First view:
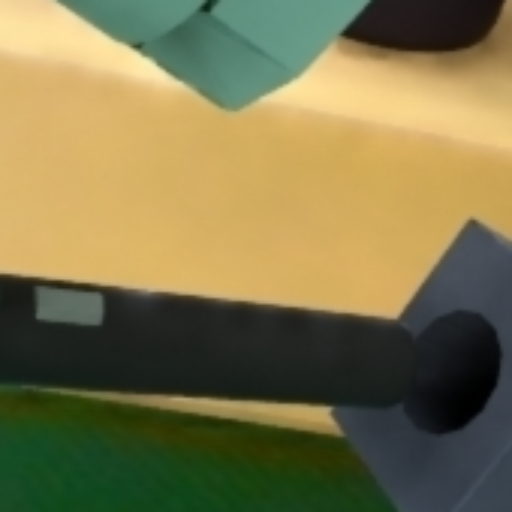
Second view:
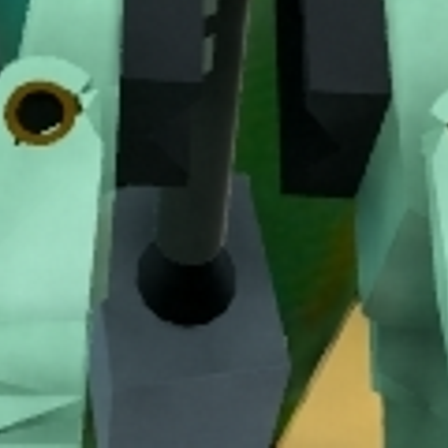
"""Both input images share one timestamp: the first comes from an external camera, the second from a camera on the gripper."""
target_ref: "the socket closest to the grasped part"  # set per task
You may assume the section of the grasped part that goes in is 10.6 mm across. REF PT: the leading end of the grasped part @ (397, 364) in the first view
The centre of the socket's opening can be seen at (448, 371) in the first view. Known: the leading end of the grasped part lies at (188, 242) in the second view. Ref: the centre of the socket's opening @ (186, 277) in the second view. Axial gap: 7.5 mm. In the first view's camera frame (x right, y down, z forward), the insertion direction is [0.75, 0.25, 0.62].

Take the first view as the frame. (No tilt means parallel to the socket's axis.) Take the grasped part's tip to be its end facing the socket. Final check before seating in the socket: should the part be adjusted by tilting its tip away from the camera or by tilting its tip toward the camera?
It should be adjusted by tilting its tip 9° away from the camera.
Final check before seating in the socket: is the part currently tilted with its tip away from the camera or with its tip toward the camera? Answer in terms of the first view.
It is tilted with its tip 9° toward the camera.
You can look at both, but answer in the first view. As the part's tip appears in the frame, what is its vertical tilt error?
Tip tilted up
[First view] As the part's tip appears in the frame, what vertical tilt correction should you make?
Tip tilted down
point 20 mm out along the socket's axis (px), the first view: (326, 320)
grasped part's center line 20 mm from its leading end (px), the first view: (238, 350)
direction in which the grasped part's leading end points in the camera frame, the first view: [0.89, 0.05, 0.46]
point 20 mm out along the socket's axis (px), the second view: (195, 209)
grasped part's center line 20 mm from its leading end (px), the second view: (198, 138)
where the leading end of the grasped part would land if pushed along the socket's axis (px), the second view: (185, 266)
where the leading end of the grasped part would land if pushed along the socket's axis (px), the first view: (439, 381)
